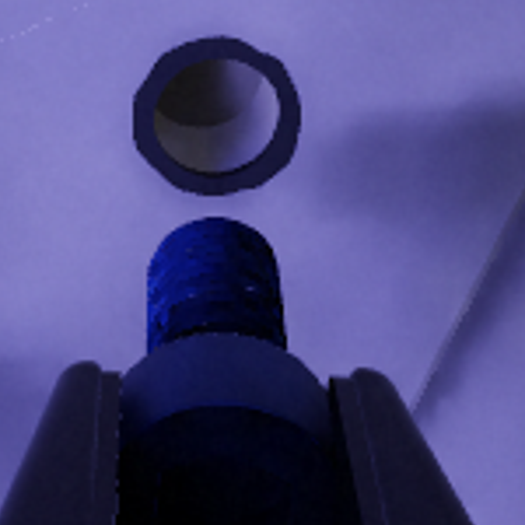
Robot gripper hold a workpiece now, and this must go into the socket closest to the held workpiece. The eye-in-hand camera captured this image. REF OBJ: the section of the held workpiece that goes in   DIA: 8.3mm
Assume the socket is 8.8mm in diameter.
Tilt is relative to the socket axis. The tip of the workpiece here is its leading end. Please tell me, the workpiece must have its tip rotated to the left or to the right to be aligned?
To the left.

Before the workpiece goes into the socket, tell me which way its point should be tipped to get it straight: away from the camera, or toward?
Toward

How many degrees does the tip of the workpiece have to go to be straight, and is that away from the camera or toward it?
2.2°, toward the camera

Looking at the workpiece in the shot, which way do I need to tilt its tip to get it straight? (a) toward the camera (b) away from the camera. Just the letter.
a

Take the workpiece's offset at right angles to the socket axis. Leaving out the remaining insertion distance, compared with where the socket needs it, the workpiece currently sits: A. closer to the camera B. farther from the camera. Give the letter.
B

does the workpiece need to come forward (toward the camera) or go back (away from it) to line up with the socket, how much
forward, 2.7 mm

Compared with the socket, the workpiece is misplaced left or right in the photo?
Left

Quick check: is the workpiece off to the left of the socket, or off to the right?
It's off to the left.

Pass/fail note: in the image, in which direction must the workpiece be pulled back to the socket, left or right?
Right
